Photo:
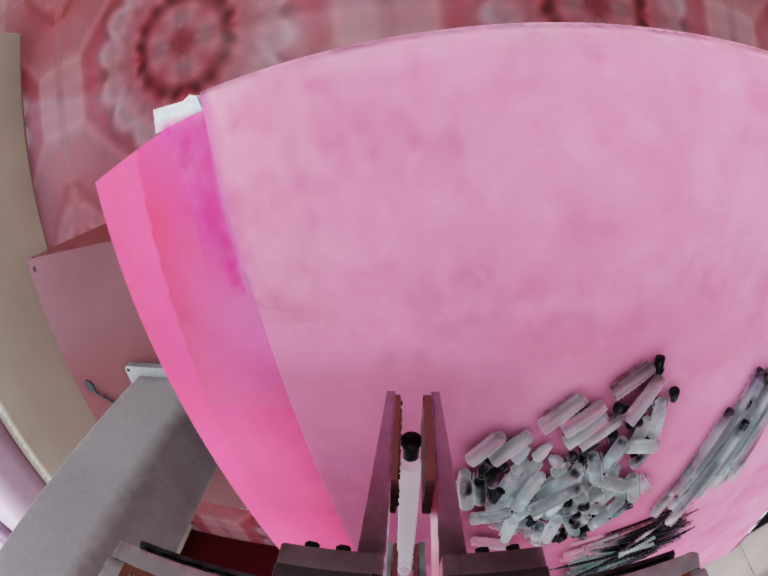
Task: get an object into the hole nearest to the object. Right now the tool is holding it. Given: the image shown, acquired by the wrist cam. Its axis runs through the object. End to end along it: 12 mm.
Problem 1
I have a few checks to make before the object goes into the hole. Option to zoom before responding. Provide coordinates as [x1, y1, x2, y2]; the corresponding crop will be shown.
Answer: [350, 420, 450, 520]
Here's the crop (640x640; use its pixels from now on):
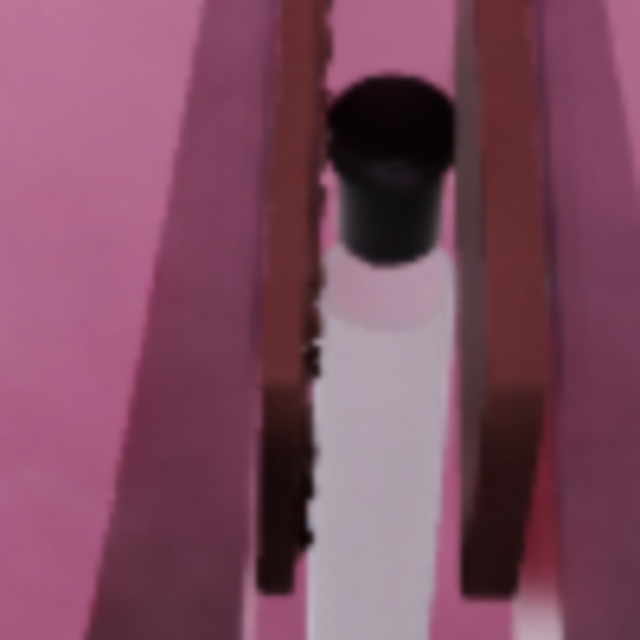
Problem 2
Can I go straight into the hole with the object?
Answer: No. Swing the object's back end 3° further from the camera, pivoting on its leading end. Move the object 2.5 mm nearer to the camera. Then push it straight in.
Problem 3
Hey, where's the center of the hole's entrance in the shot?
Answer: [386, 280]
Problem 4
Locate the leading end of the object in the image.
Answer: [389, 227]
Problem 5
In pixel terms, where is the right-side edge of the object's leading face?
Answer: [442, 228]
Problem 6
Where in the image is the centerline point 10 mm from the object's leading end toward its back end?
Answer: [392, 132]
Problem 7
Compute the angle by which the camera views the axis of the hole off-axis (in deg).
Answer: 41°
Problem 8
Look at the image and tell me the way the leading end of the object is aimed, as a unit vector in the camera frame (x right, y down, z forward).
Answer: [0.03, 0.91, 0.42]
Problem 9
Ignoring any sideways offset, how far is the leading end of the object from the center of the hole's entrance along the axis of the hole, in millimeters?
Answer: 2.7 mm
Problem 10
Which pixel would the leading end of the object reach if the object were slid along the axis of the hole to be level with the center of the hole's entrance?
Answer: [388, 253]
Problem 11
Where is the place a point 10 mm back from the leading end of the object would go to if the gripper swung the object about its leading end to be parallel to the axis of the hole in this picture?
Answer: [393, 125]
